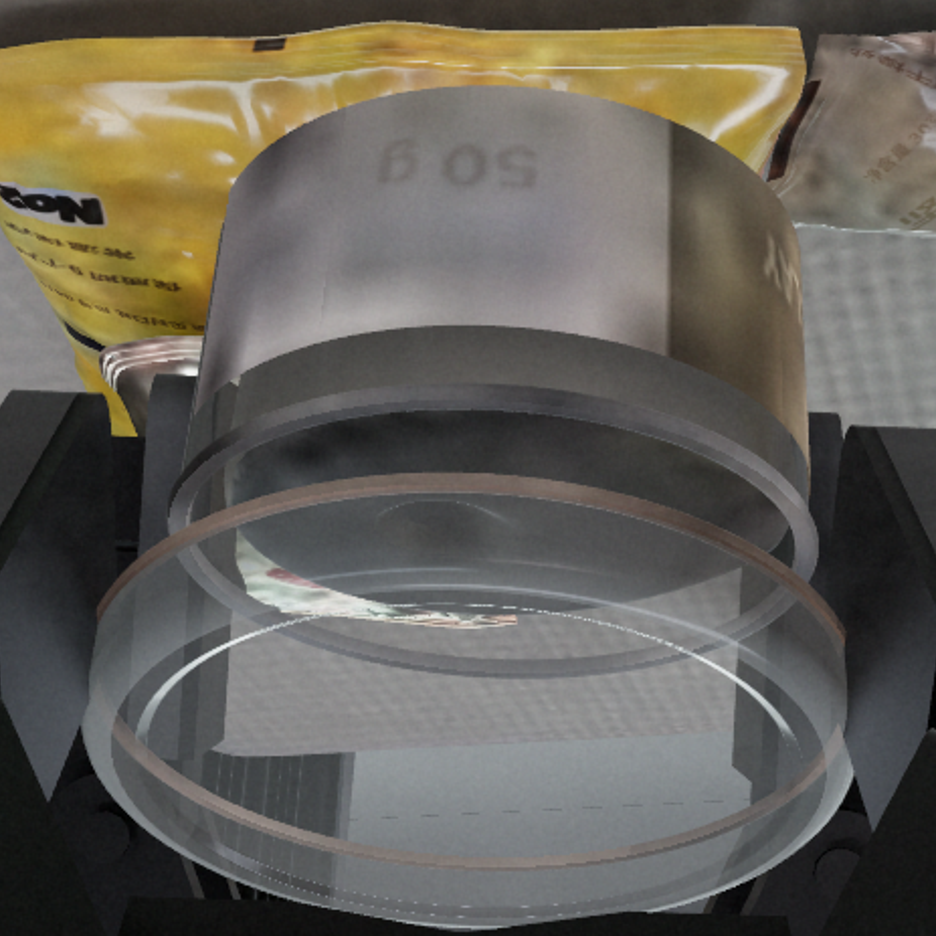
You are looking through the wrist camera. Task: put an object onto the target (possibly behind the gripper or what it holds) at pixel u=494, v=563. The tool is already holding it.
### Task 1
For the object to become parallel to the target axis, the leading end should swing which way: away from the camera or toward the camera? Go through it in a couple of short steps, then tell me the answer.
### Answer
Leading end at x=474, y=695
10 mm back along its center line: x=468, y=804
If it were straight, that would be at x=469, y=811
The difference has a component of 5.8 px toward the camera
At about 3.91 px/mm, that's 5.8 / 3.91 = 1.5 mm
Its rear end leans asin(1.5 / 10) = 9° that way, so its leading end points away from the camera
Final answer: toward

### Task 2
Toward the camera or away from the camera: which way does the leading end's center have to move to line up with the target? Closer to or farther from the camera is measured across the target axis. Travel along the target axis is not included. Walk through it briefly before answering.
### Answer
Leading end at x=474, y=695, target at x=494, y=563
Gap along the axis ≈ 17.0 mm
Pushed straight on, it lands at x=483, y=511
Its miss has a component of 51.7 px toward the camera
Scale that way ≈ 4.89 px/mm
Offset = 51.7 / 4.89 = 10.6 mm
Final answer: away

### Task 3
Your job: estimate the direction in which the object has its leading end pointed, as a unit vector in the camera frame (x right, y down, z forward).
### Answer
[0.02, -0.82, 0.58]

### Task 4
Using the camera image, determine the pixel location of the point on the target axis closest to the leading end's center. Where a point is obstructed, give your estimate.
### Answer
x=486, y=739
